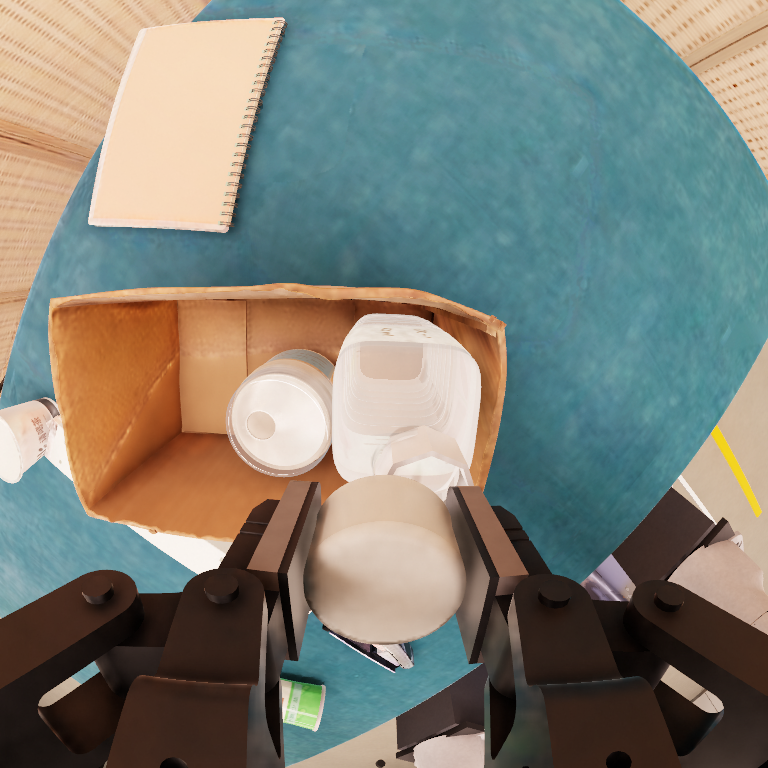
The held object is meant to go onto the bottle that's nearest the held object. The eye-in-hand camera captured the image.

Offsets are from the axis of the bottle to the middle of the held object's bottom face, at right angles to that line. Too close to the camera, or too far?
Too far.
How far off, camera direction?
1.9 mm too far from the camera.
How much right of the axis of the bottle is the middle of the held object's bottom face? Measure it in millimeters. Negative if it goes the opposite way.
-11.6
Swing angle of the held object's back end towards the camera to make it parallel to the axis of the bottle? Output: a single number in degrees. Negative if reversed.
-3.1
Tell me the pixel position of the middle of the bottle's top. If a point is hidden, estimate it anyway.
(427, 498)
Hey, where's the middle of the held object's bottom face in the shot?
(383, 536)
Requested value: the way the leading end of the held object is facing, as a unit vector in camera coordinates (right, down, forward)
[-0.01, -0.20, 0.98]
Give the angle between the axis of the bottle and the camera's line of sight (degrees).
31.9
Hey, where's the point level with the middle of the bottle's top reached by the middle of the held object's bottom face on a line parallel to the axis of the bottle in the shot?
(383, 509)
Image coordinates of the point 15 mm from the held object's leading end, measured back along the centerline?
(384, 576)
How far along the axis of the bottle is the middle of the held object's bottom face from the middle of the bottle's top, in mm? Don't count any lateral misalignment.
11.8 mm
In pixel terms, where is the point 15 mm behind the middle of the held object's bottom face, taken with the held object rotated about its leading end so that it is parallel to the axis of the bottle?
(384, 579)
